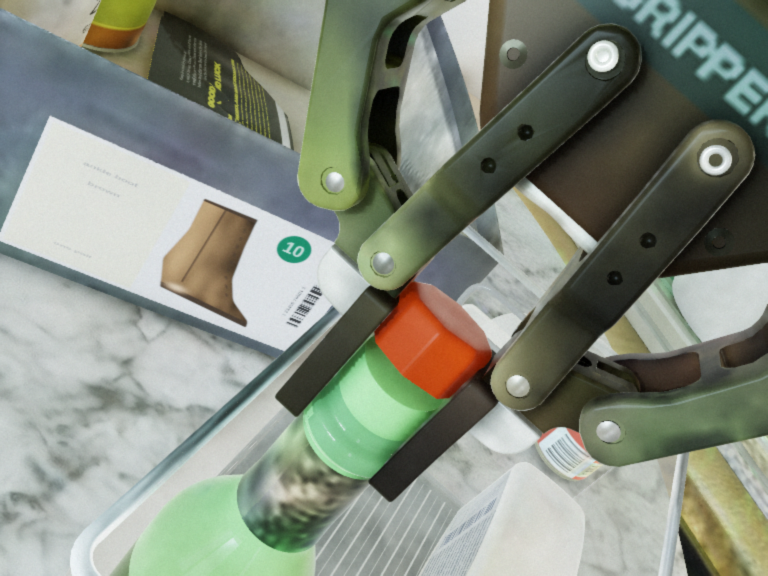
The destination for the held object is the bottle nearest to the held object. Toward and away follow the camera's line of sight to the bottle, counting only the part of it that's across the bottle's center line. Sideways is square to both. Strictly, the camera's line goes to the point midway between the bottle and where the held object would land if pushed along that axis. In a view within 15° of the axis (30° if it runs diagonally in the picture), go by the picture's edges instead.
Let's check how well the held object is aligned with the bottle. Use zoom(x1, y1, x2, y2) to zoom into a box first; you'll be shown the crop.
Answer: zoom(360, 290, 520, 450)
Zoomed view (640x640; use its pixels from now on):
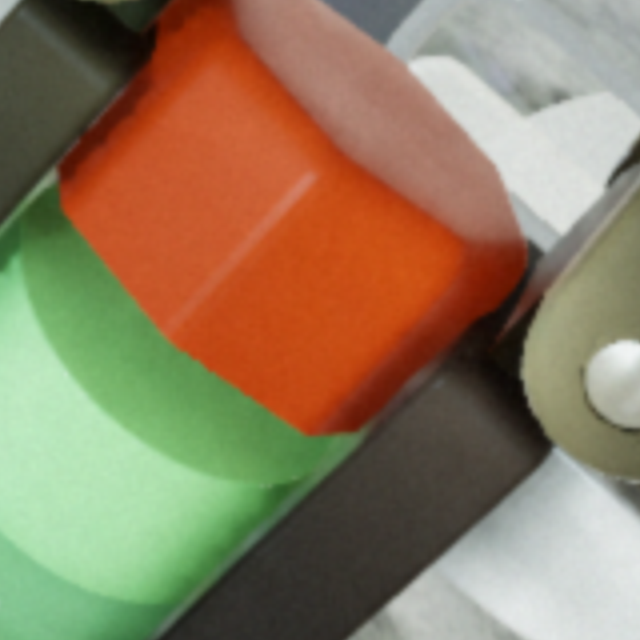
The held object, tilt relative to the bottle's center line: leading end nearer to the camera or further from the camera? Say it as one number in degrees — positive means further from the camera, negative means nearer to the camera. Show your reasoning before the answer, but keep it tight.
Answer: Leading end at (216, 278)
10 mm back along its center line: (334, 150)
If it were straight, that would be at (320, 165)
The difference has a component of 25.0 px further from the camera
At about 9.79 px/mm, that's 25.0 / 9.79 = 2.6 mm
Its top leans asin(2.6 / 10) = 15° that way, so its leading end points nearer to the camera
Final answer: -15
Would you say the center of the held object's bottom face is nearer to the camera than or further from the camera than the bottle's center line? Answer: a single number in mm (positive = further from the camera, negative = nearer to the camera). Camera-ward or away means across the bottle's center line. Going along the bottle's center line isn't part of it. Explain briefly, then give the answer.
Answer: Leading end at (216, 278), bottle at (184, 323)
Gap along the axis ≈ 3.6 mm
Pushed straight on, it lands at (180, 317)
Its miss has a component of 1.7 px further from the camera
Scale that way ≈ 10.45 px/mm
Offset = 1.7 / 10.45 = 0.2 mm
Final answer: 0.2
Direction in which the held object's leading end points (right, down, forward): [-0.63, 0.72, 0.30]
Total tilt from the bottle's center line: 15 degrees
